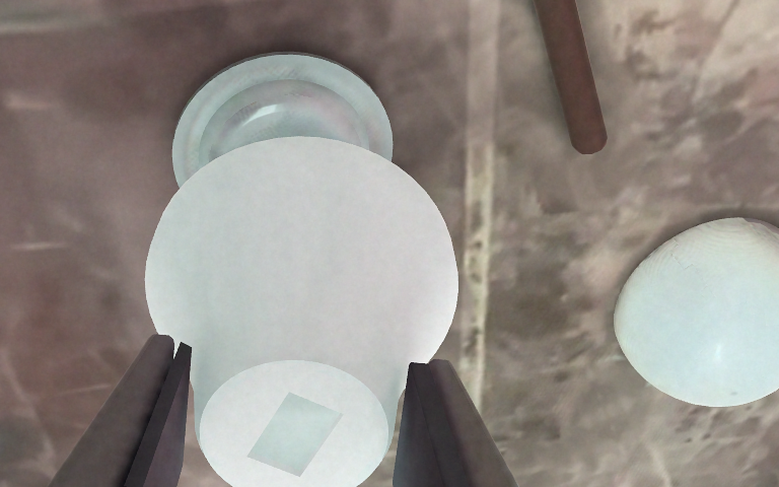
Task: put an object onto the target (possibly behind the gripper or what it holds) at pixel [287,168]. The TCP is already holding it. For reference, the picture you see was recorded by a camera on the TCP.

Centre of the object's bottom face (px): (304, 271)
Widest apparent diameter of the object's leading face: 298 px
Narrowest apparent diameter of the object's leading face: 253 px
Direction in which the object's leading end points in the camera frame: [-0.05, -0.50, 0.87]
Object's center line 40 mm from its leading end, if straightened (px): (336, 424)
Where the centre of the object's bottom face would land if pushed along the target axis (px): (284, 171)
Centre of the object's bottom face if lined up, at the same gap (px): (309, 267)
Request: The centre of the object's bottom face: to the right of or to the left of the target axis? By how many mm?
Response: Left, 1 mm
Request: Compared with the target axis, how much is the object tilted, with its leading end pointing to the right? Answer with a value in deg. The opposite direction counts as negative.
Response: 8
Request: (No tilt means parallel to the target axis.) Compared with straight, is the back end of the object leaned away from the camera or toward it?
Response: Toward the camera
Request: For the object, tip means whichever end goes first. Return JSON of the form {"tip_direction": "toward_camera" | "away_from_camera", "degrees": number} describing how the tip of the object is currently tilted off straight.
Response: {"tip_direction": "away_from_camera", "degrees": 8}
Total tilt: 11°
